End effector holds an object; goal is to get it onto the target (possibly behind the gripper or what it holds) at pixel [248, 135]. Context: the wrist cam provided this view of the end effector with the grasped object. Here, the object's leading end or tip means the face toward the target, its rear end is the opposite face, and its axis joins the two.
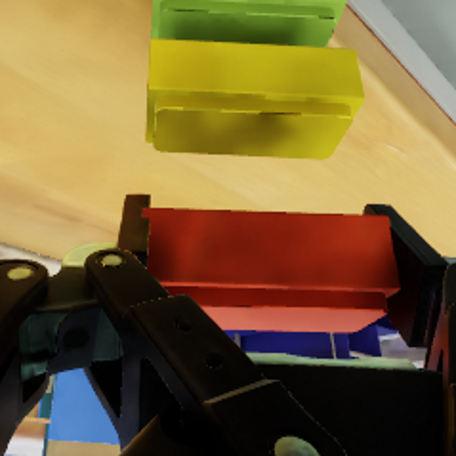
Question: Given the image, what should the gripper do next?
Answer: It's lined up and straight, so slide it straight on.
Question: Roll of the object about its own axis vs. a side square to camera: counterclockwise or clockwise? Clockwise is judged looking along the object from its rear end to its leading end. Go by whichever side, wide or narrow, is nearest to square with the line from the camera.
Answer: clockwise
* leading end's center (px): [255, 232]
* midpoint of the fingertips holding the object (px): [249, 221]
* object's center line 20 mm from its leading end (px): [260, 305]
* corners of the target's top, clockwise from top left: [155, 107], [357, 117], [330, 161], [152, 152]
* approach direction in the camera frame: [0.03, -0.85, 0.52]
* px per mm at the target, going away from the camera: 1.6
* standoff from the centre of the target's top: 31.5 mm
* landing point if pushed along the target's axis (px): [249, 135]
